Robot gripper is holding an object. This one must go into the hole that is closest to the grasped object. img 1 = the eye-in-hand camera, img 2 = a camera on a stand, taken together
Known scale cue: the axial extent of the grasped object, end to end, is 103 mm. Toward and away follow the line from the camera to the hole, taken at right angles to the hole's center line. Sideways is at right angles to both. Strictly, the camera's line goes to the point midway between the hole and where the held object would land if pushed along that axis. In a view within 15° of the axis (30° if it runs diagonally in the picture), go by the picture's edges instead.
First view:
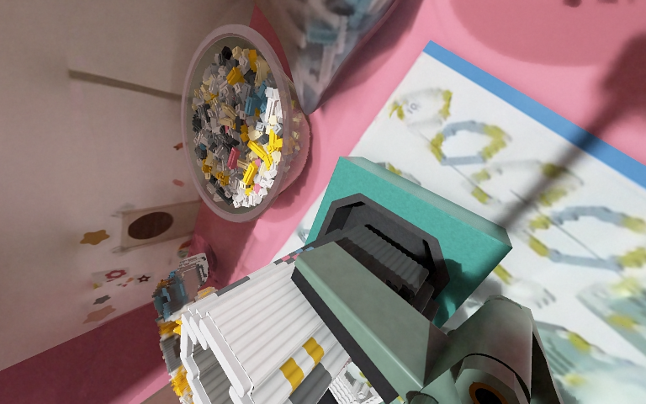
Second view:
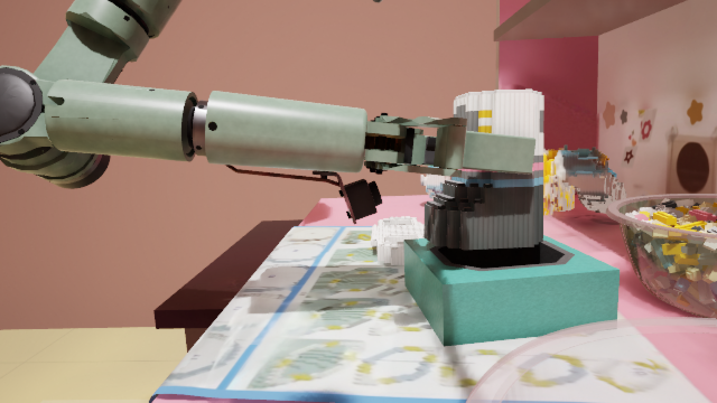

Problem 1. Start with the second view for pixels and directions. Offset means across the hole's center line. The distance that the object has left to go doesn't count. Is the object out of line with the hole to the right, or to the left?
left
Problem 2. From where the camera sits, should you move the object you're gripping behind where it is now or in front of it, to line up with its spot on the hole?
In front
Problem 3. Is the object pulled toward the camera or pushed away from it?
pushed
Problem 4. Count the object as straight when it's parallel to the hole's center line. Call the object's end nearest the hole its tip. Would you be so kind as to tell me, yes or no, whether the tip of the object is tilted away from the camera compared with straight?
No
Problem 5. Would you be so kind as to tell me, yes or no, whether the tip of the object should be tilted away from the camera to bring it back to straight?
Yes
